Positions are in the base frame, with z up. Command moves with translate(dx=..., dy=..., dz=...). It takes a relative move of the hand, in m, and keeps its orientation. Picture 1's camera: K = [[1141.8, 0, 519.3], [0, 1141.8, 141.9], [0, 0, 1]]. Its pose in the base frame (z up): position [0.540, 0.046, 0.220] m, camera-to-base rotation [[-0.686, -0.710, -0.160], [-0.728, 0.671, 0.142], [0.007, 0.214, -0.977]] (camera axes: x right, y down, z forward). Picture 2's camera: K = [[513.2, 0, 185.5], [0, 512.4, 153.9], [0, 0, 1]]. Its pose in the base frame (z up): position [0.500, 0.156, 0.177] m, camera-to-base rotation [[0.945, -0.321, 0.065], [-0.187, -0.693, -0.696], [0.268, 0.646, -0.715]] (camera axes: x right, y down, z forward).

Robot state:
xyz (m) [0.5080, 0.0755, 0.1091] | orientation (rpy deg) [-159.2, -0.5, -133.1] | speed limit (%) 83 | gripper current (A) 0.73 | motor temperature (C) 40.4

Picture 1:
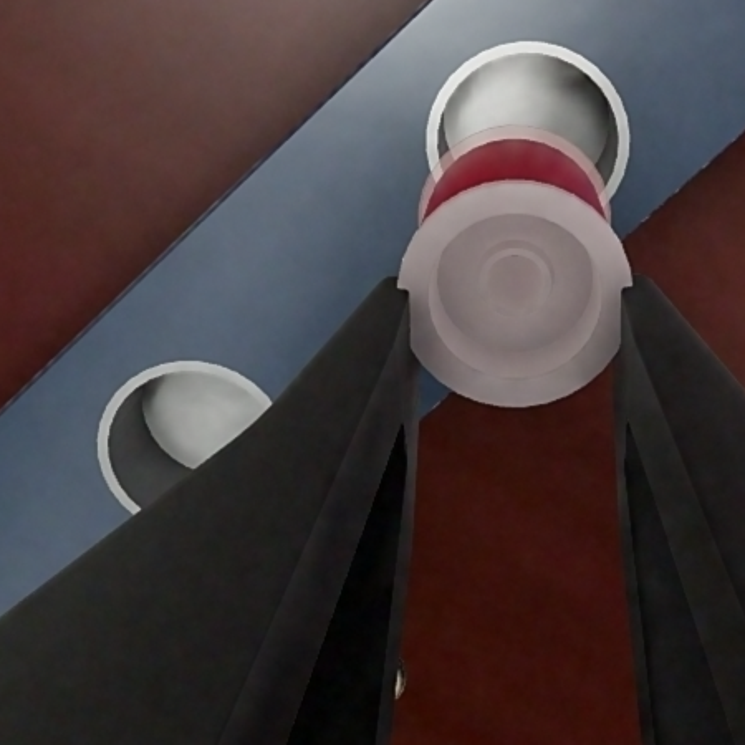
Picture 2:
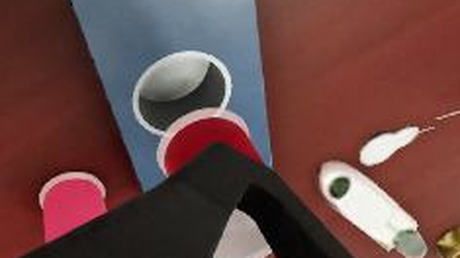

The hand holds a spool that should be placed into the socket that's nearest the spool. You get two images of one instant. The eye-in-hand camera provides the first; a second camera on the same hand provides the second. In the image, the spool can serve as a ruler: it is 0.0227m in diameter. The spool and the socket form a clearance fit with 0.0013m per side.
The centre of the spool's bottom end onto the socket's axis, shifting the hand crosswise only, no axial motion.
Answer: translate(dx=0.0012, dy=-0.0038, dz=0.0000)
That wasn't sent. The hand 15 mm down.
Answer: translate(dx=0.0000, dy=0.0000, dz=-0.0150)
